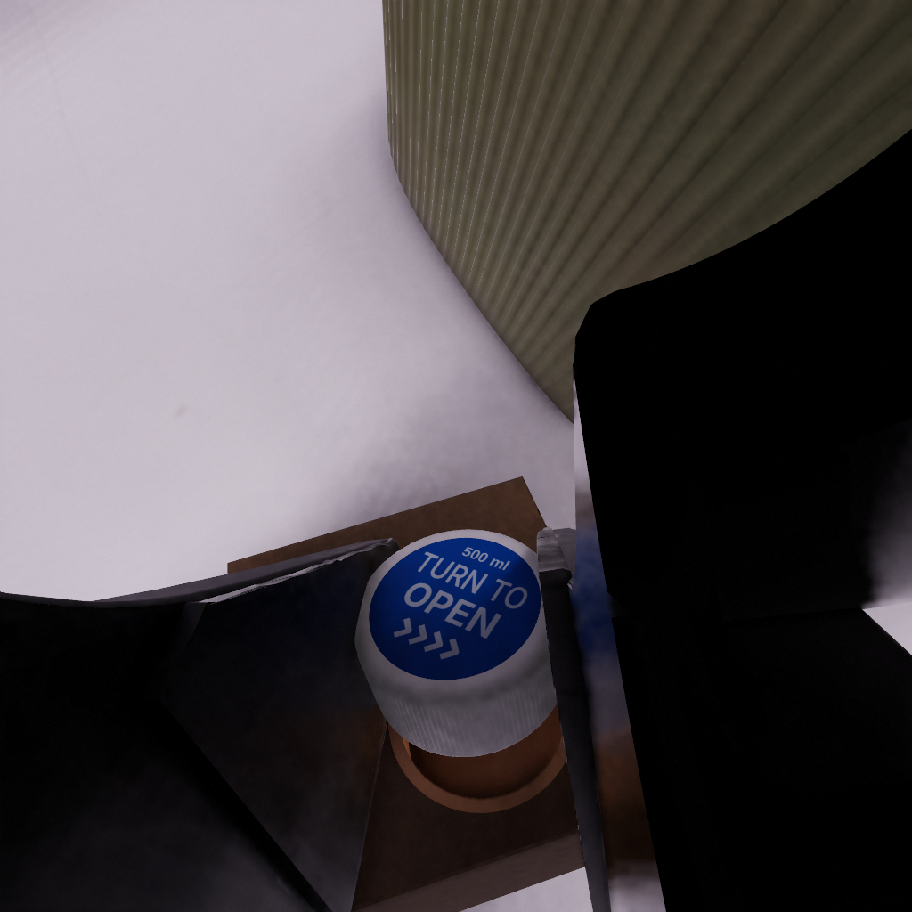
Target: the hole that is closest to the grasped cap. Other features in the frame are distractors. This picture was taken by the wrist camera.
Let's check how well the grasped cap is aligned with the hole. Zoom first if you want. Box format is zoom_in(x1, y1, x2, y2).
zoom_in(260, 442, 730, 912)
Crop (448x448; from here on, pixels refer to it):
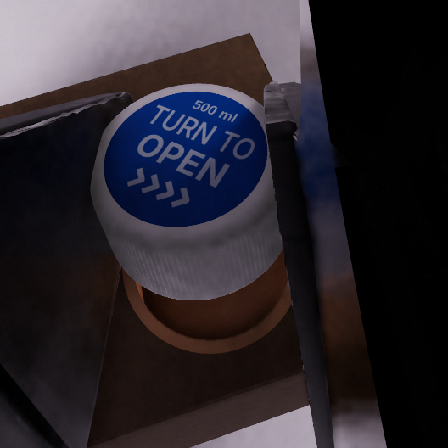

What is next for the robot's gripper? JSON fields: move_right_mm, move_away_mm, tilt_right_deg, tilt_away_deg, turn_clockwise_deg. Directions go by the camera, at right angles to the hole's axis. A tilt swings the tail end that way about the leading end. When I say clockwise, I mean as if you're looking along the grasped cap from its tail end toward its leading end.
{"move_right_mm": 0.0, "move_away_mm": 5.0, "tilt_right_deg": 0, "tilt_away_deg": -7, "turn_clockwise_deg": 0}

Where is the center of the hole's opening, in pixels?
(210, 254)

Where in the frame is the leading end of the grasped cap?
(199, 208)

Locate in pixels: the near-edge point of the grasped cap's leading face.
(221, 297)

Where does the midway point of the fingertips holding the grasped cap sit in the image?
(194, 80)

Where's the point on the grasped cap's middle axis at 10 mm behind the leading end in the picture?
(189, 171)

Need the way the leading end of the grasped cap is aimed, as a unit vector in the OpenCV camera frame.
[0.16, 0.77, 0.62]

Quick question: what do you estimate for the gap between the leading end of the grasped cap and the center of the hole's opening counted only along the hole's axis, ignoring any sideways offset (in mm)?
30.0

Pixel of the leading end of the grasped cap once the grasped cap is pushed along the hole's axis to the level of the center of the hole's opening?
(216, 278)
